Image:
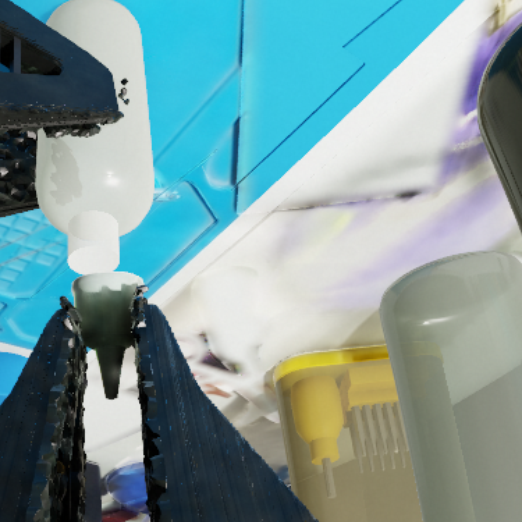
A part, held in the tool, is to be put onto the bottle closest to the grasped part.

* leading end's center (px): [107, 283]
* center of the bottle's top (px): [93, 261]
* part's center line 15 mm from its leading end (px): [110, 354]
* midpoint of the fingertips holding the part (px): [108, 321]
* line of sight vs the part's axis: 70.5°
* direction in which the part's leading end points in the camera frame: [-0.04, -0.89, 0.45]

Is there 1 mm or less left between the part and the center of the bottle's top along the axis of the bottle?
no
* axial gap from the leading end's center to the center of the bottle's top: 5.3 mm
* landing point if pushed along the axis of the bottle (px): [107, 262]

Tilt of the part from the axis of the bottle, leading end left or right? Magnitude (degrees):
0.7° left

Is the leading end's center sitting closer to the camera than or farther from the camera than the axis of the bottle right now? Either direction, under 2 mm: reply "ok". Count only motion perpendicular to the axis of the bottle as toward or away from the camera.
ok

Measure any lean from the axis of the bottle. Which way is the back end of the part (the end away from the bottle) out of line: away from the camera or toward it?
Away from the camera
